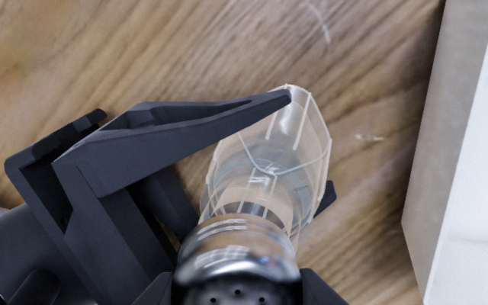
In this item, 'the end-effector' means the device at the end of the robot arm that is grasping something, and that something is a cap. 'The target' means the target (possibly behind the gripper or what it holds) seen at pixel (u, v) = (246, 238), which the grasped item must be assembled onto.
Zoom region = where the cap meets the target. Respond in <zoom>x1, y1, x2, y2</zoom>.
<zoom>150, 135, 320, 305</zoom>
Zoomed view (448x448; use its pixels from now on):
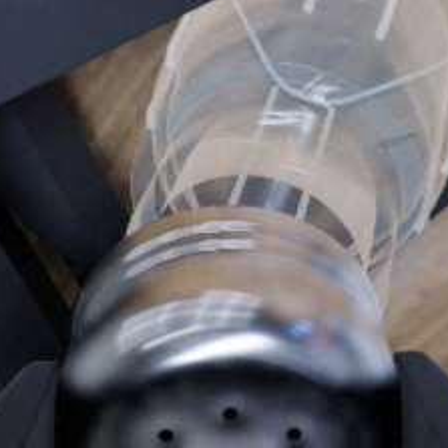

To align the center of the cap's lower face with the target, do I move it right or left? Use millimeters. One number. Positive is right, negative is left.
0

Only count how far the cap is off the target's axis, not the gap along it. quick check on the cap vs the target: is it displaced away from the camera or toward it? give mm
away from the camera, 4 mm

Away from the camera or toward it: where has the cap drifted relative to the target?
Away from it

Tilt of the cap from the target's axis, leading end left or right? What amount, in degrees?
12 deg left
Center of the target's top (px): x=253, y=273
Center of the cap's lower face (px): x=227, y=337
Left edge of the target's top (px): x=126, y=228
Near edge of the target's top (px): x=291, y=161
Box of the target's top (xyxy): [125, 154, 388, 383]
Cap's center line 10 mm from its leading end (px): x=229, y=401
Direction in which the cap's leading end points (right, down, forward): [-0.03, -0.40, 0.92]
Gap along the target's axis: 7 mm
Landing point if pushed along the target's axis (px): x=240, y=301
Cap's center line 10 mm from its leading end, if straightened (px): x=207, y=399
